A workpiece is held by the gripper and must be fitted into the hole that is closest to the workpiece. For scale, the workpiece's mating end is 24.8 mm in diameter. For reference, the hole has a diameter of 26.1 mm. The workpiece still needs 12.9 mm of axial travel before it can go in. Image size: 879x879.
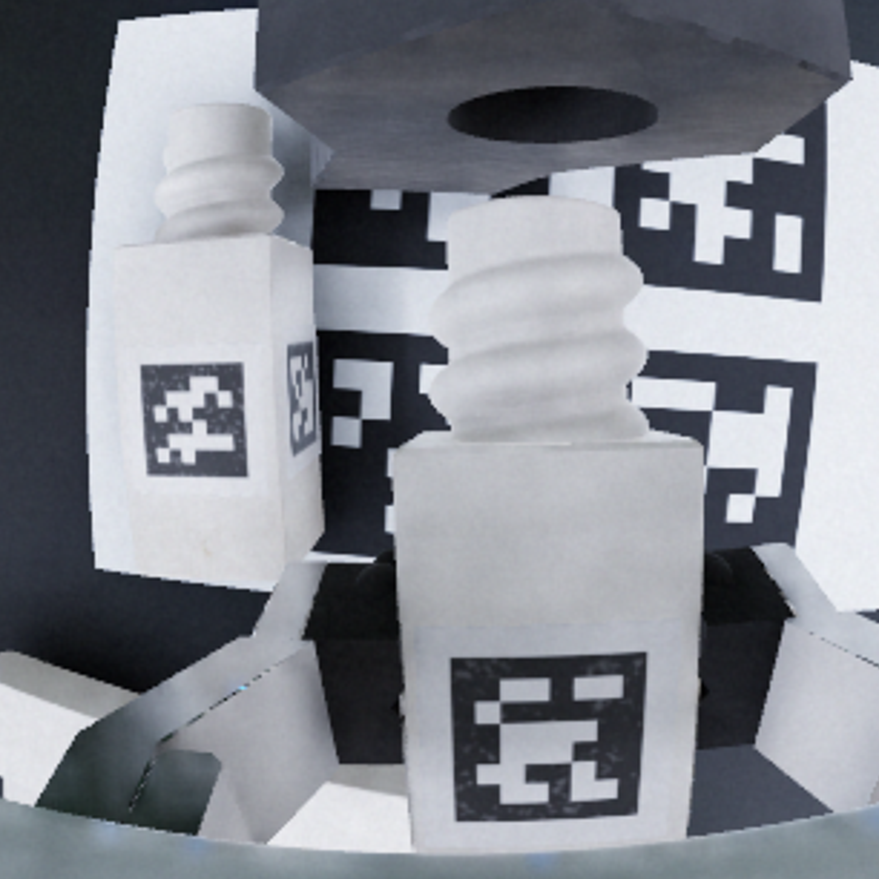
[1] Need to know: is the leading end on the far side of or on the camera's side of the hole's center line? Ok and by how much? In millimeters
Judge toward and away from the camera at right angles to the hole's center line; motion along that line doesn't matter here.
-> camera's side, 3.7 mm

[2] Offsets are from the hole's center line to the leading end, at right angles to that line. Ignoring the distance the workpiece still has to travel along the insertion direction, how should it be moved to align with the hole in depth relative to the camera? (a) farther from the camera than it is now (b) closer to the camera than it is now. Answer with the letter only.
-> a

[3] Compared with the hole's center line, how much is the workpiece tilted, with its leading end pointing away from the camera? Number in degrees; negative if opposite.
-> +6

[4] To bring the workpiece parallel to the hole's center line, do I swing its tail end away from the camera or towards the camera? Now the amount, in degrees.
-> away, 6°

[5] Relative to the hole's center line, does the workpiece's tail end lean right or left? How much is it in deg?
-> right, 1°

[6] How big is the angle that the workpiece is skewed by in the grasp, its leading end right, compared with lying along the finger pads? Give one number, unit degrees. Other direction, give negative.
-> 0
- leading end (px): (533, 217)
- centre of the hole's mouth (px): (553, 118)
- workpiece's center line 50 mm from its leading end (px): (542, 643)
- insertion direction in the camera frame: [-0.02, -0.99, -0.12]
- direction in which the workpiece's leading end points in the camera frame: [-0.02, -1.00, -0.01]
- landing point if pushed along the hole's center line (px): (530, 111)
